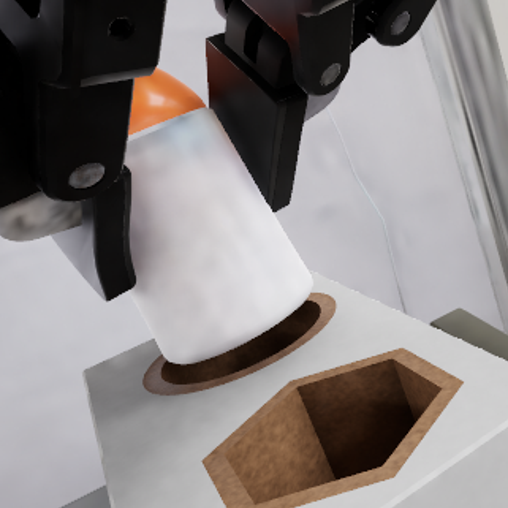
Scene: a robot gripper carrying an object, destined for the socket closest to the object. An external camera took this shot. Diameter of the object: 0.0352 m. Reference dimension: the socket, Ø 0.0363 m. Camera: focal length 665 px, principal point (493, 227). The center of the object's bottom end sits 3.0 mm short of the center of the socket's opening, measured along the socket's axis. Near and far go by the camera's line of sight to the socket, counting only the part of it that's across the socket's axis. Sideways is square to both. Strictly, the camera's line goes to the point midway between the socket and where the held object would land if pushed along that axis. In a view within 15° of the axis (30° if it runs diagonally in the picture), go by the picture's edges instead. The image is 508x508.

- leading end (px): (245, 322)
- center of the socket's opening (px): (243, 337)
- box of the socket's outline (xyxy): [160, 299, 320, 384]
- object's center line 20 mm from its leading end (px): (201, 246)
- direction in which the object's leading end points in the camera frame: [0.38, 0.88, 0.28]
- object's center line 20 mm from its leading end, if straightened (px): (210, 242)
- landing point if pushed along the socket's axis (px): (250, 334)
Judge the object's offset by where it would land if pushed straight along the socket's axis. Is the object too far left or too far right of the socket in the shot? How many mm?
Right, 1.7 mm
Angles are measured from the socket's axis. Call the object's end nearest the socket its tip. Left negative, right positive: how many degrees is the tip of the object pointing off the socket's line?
6°
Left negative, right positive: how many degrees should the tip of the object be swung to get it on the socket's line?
-6°
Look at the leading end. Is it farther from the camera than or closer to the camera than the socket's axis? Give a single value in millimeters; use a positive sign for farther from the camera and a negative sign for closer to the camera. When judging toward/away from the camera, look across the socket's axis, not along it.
0.3
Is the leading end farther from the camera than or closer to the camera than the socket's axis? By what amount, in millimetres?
0.3 mm farther
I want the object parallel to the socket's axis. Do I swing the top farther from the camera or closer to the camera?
closer
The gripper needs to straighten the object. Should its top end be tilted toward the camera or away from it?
toward
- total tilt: 7 degrees
